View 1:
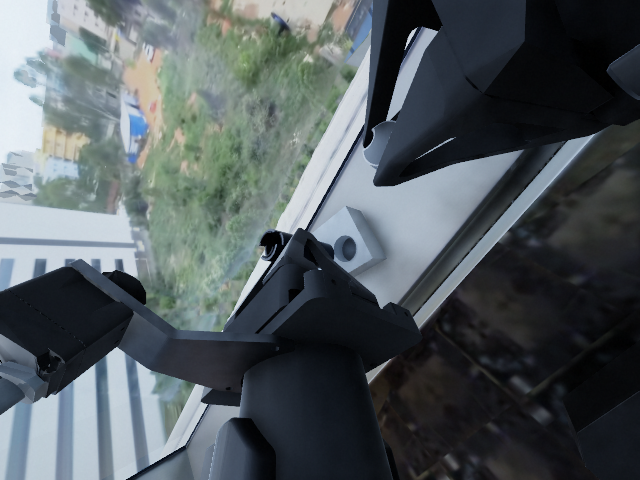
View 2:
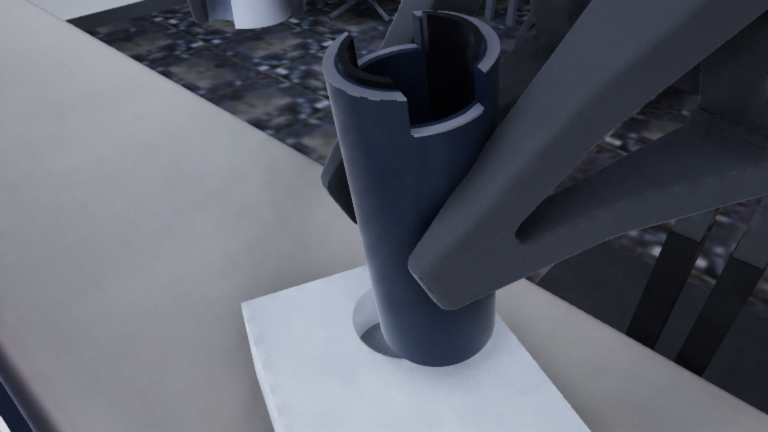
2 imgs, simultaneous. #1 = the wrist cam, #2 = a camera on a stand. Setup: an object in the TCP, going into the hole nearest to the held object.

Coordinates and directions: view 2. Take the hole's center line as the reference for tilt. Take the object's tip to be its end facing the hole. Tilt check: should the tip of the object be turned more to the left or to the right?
left
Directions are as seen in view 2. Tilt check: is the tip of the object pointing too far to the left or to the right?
right
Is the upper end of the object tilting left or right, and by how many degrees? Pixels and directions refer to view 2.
Left, 7 degrees
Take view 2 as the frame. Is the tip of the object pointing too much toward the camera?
No
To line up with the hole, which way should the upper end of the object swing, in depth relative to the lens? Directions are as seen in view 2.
Away from the lens
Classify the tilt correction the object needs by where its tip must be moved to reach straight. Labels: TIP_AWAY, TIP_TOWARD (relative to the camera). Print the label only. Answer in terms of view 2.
TIP_TOWARD
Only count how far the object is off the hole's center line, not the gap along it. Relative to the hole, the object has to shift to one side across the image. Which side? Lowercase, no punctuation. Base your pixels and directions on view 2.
left
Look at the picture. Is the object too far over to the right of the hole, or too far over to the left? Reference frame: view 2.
right
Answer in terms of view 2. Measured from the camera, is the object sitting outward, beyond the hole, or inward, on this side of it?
Inward
